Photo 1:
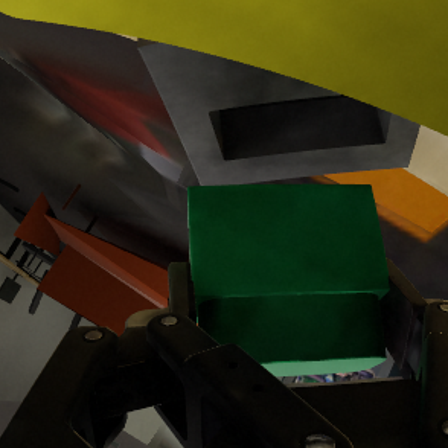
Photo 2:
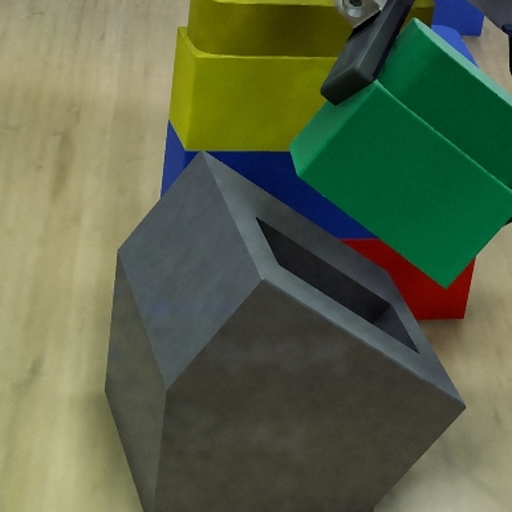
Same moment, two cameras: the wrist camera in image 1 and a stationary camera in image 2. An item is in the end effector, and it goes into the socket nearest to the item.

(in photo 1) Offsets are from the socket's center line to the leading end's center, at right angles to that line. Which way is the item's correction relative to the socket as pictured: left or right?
Right

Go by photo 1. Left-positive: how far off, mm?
14.4 mm

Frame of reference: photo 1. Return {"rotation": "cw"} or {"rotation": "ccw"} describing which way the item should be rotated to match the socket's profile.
{"rotation": "ccw"}

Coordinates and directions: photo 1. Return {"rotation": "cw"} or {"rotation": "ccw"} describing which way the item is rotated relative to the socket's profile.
{"rotation": "cw"}

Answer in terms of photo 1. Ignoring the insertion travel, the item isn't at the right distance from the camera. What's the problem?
It's too far from the camera.

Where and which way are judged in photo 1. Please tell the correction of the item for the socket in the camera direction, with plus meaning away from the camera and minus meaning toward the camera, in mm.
-7.7 mm
